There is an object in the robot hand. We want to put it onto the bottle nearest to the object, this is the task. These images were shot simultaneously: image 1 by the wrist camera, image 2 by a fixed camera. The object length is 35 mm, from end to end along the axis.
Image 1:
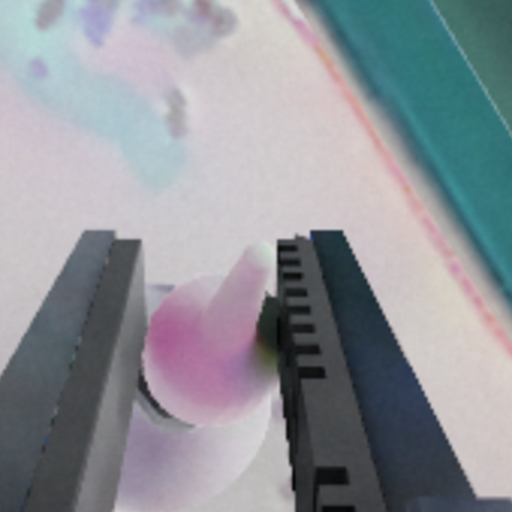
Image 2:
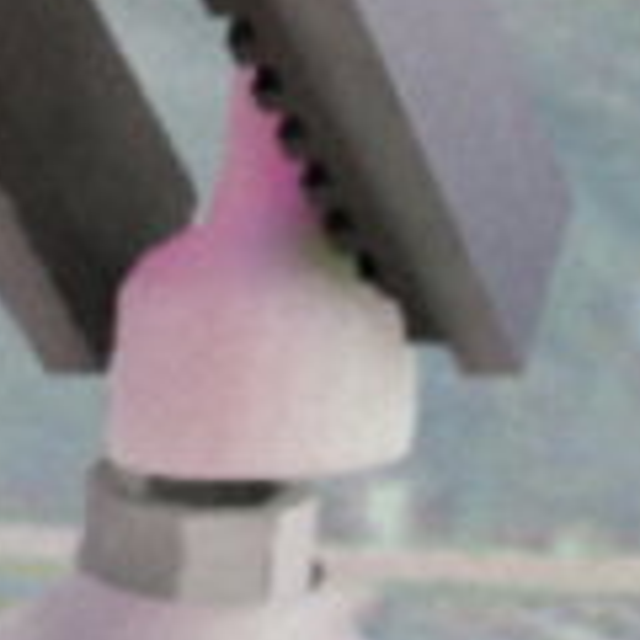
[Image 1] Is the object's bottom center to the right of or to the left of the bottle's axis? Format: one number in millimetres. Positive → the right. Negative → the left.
2.7
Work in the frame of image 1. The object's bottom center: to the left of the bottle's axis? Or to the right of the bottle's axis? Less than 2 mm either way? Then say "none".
right
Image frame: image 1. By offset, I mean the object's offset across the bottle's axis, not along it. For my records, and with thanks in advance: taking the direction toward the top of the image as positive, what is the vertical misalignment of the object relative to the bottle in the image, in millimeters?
+1.1 mm
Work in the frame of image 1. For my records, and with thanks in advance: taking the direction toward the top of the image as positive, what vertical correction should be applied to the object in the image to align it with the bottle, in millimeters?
-1.1 mm
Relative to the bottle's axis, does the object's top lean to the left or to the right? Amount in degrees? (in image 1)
left, 4.0 degrees
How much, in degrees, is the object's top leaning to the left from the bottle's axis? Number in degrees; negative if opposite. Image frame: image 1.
4.0
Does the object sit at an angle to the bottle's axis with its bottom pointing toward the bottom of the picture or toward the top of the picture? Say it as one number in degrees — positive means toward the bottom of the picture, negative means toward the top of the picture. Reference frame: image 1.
3.3
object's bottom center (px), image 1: [208, 362]
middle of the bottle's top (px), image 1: [185, 372]
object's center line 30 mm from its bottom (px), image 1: [246, 273]
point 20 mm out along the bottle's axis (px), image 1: [216, 334]
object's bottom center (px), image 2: [256, 463]
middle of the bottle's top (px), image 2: [202, 480]
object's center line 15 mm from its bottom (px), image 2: [268, 196]
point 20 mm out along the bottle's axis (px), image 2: [232, 132]
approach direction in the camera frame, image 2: [-0.07, 0.95, 0.30]
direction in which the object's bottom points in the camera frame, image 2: [-0.03, 0.97, 0.22]
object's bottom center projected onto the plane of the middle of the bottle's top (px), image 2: [255, 485]
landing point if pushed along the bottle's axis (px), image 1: [206, 364]
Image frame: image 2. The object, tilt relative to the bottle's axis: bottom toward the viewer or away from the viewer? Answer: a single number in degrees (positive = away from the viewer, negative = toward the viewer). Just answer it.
-4.6
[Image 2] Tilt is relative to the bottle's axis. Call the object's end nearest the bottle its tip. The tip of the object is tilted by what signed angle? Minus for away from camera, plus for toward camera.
+4.6°
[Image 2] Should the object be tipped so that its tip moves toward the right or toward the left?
Its tip should move toward the left.
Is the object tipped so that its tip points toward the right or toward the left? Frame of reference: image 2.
Its tip points toward the right.
